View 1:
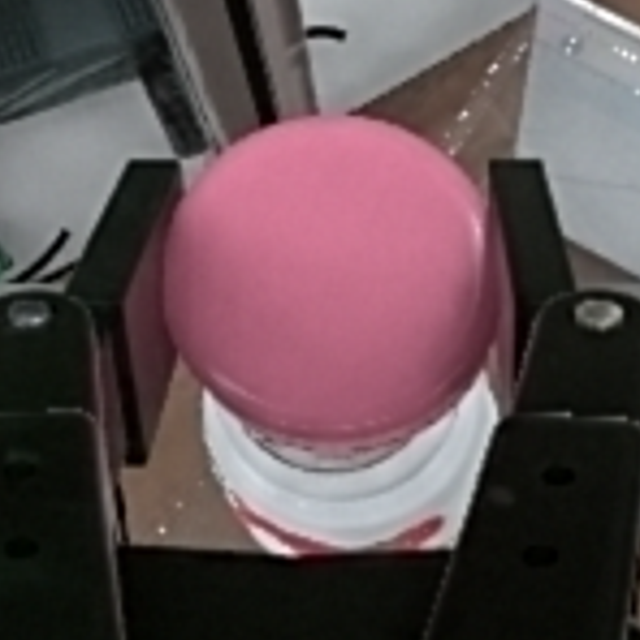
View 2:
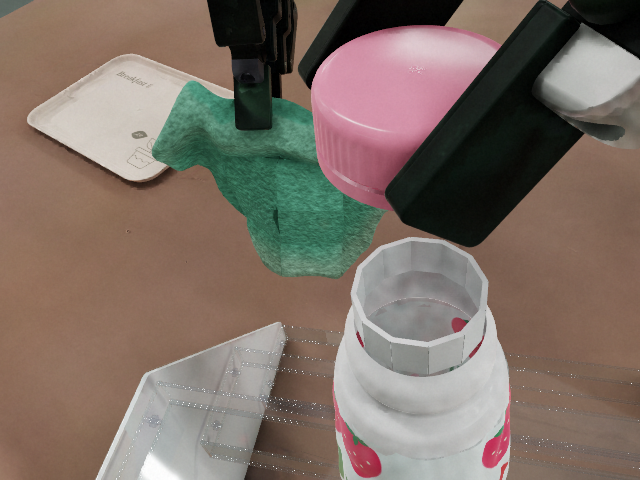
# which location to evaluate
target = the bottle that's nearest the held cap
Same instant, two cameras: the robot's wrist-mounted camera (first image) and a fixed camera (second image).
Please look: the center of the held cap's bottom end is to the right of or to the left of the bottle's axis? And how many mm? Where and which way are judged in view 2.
Left, 0.7 mm

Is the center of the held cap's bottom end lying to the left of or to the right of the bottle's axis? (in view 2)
Left

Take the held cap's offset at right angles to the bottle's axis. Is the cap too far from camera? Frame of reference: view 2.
Yes

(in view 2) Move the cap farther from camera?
No

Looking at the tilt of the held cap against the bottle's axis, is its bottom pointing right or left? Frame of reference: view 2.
Left

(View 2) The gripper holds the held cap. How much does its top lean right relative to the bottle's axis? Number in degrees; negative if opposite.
+2.0
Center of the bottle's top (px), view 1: (325, 354)
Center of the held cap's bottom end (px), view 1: (338, 298)
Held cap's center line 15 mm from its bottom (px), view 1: (330, 271)
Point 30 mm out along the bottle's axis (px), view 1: (307, 309)
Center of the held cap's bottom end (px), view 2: (414, 143)
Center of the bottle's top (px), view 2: (418, 287)
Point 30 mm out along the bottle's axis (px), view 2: (418, 204)
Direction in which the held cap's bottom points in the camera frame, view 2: [0.09, 0.68, 0.73]
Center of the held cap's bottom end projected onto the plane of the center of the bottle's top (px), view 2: (416, 271)
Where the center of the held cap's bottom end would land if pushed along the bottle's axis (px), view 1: (356, 365)
